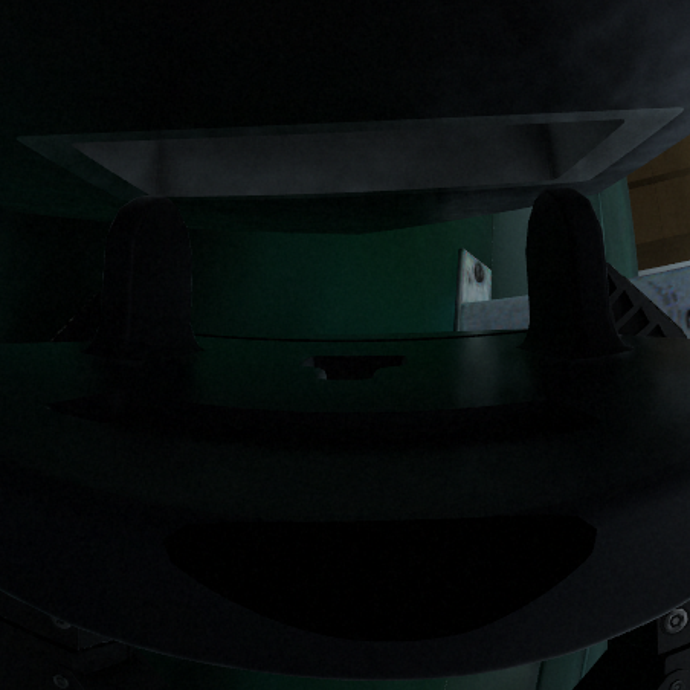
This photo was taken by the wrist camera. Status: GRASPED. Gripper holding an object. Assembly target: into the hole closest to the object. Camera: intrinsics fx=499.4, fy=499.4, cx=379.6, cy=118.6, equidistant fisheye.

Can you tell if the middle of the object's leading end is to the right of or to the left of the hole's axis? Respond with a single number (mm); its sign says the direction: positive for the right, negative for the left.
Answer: 0.3
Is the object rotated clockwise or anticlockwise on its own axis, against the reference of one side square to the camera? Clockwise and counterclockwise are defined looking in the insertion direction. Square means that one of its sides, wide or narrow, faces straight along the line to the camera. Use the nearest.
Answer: Anticlockwise
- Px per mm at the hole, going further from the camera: 2.1
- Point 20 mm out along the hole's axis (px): (353, 317)
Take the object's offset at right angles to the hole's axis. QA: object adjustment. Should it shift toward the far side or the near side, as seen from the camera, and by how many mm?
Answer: Near side, 3.4 mm
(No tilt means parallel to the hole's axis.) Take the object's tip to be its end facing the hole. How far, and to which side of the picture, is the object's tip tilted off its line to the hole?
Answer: 2° to the right
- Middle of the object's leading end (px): (351, 197)
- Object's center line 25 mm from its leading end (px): (353, 377)
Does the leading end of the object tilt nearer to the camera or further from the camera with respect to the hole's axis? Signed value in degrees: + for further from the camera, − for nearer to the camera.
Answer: 0
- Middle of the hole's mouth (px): (347, 168)
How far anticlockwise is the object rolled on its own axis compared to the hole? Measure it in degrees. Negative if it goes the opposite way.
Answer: 1
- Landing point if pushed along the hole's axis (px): (350, 174)
